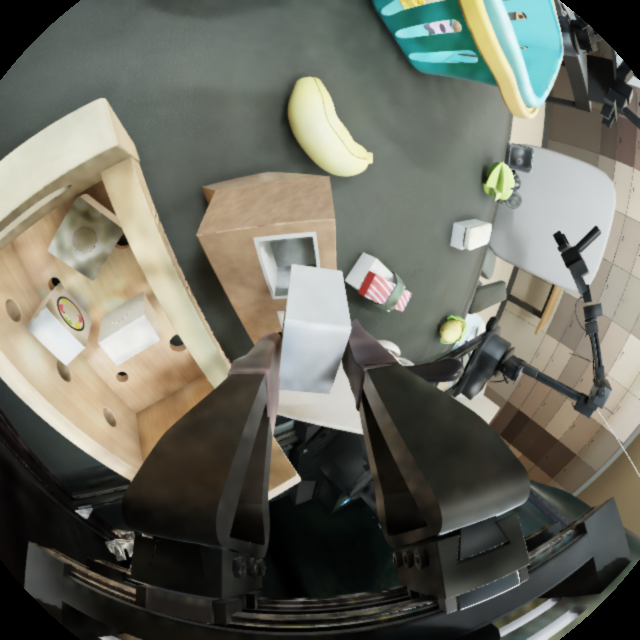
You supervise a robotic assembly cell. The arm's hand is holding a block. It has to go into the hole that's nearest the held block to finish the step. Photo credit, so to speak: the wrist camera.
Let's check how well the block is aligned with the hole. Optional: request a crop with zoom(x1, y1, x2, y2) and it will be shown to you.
zoom(170, 210, 380, 420)
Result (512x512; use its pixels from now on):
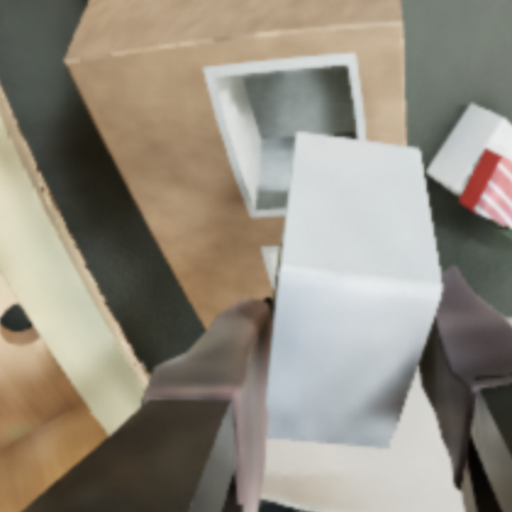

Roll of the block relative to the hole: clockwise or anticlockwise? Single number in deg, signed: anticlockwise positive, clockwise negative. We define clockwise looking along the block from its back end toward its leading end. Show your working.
Across its leading end, its midline runs from x=285, y=215 to x=397, y=229
Matched to the hole, that would run from x=285, y=226 to x=399, y=218
So it's rolled about 14° clockwise
So: -14

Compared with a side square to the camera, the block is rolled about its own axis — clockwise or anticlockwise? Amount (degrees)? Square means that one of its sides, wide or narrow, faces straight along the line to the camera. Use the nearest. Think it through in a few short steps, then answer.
Across its leading end, its midline runs from x=285, y=215 to x=397, y=229
Square to the camera, that would run from x=285, y=221 to x=398, y=222
So it's rolled about 8° clockwise
So: 8° clockwise

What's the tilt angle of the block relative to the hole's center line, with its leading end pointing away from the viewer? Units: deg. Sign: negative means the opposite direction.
+17

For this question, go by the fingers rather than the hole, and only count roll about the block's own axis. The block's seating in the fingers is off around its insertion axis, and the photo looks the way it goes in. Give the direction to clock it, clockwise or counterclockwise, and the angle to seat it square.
counterclockwise, 10°

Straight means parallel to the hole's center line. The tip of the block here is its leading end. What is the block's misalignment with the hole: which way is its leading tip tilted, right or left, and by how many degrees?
Right, 2 degrees
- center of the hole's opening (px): x=295, y=145
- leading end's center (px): x=342, y=222
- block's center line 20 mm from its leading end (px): x=341, y=295
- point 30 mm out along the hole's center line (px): x=291, y=270
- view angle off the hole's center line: 47°
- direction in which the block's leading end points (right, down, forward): [-0.02, -0.65, 0.76]
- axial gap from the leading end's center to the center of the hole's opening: 19.4 mm
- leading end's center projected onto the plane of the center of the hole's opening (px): x=340, y=145
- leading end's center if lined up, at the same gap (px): x=293, y=222
